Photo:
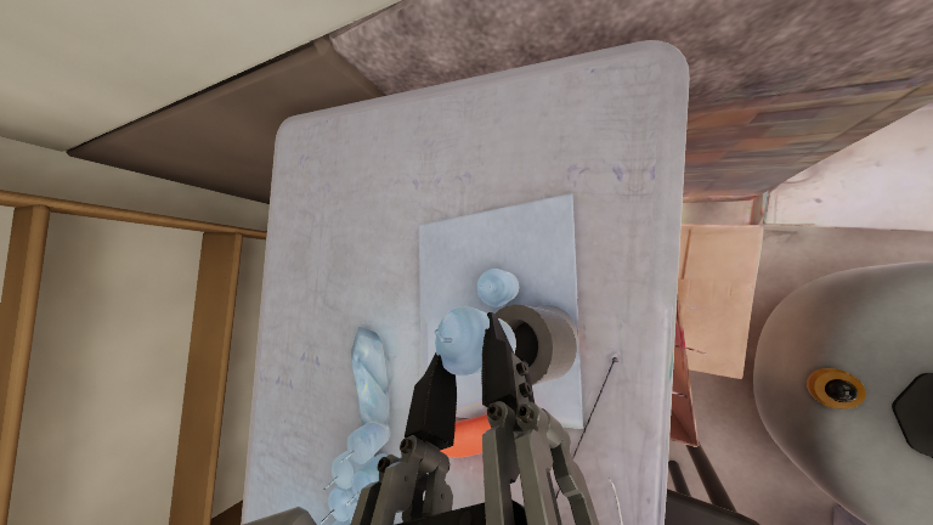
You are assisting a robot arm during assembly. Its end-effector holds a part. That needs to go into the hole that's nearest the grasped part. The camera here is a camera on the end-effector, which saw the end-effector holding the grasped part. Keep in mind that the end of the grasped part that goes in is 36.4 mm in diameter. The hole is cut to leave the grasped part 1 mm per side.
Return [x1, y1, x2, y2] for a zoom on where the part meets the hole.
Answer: [360, 220, 590, 450]
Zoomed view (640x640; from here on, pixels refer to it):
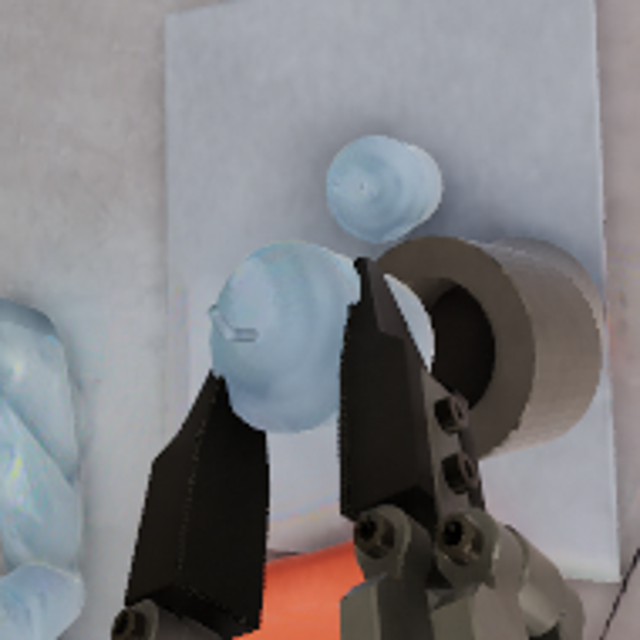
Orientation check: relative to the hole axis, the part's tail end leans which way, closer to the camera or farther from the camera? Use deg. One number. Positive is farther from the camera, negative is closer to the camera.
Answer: -7
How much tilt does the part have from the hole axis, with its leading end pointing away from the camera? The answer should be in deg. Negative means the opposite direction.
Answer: +7
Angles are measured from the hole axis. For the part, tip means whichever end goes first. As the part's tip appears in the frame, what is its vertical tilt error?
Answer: Tip tilted down
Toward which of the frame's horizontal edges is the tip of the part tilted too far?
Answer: Toward the bottom edge
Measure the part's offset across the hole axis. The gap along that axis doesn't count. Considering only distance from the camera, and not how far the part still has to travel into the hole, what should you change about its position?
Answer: Move it farther from the camera
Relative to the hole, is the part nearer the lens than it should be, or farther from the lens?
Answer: Nearer
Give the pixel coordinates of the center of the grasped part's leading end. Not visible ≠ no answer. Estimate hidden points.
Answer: (372, 343)
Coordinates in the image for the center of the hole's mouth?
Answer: (431, 346)
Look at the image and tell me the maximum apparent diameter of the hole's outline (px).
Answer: 146 px
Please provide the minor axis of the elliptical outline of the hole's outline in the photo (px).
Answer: 121 px
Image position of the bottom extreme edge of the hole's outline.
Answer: (436, 421)
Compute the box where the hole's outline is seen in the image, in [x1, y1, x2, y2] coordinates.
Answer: [374, 275, 495, 421]
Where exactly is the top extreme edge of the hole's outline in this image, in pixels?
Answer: (426, 275)
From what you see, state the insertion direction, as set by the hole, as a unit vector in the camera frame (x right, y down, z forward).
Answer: [0.64, 0.21, 0.74]
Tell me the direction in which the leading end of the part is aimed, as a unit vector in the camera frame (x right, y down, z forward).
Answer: [0.54, 0.29, 0.79]
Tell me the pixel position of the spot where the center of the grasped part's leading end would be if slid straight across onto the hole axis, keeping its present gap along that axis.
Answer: (363, 347)
